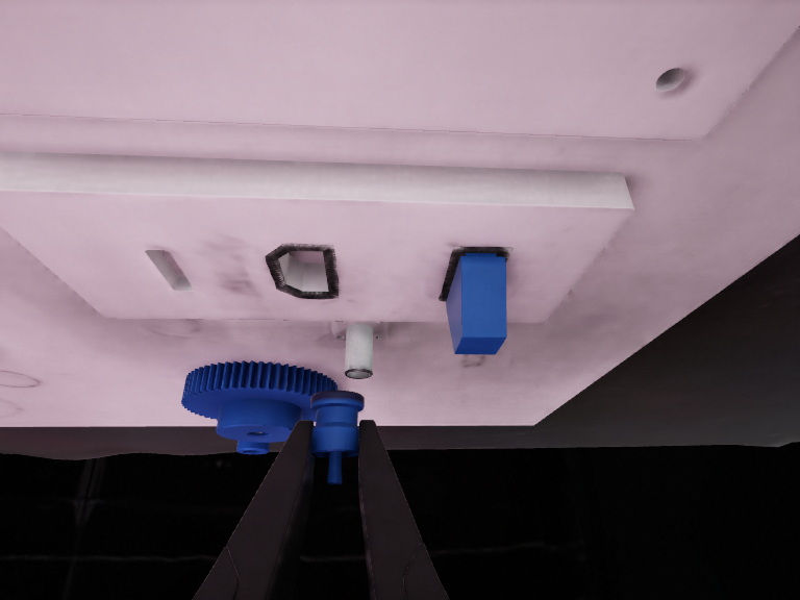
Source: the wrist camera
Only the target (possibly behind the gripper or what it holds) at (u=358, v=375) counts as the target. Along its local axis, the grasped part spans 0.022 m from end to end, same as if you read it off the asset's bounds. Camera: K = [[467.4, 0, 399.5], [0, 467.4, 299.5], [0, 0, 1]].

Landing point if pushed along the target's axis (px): (339, 364)
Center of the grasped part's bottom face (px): (337, 396)
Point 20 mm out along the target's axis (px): (356, 444)
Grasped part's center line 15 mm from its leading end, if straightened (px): (335, 454)
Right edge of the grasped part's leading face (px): (364, 396)
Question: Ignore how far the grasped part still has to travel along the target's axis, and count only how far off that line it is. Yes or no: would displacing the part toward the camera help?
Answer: No
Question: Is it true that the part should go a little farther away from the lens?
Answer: Yes
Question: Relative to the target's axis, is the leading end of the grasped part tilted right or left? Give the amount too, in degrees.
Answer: 0°
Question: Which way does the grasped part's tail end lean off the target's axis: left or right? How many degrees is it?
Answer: 0°
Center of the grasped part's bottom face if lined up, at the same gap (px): (357, 405)
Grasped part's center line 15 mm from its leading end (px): (335, 454)
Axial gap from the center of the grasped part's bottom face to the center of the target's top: 9.2 mm
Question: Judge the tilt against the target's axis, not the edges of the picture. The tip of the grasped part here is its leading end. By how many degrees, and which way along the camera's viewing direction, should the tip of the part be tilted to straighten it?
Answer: 2° away from the camera
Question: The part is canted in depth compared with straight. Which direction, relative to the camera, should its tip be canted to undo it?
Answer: Away from the camera
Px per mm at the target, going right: 3.4
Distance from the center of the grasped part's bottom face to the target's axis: 10.4 mm
